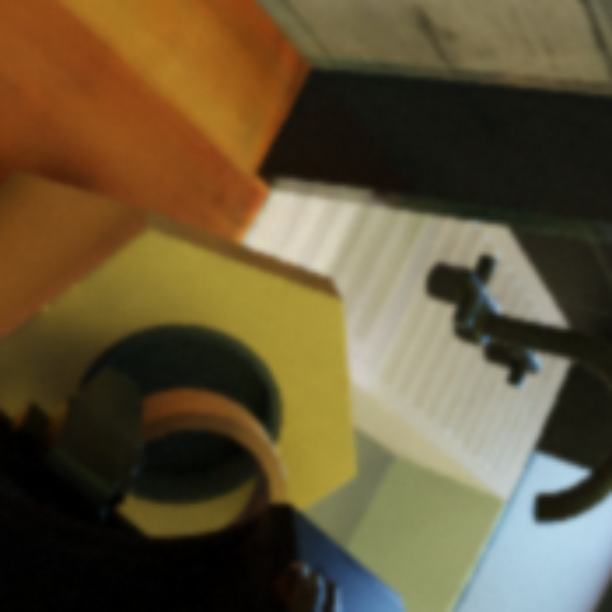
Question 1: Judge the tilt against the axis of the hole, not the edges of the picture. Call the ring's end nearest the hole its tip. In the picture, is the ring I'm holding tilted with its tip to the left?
Yes
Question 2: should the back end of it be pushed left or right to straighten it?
left
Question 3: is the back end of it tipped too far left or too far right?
right
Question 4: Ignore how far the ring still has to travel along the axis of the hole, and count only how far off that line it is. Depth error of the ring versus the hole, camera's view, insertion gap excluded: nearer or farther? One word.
farther
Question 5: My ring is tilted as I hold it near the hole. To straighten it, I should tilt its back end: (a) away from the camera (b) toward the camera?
a
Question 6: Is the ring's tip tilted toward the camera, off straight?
No.
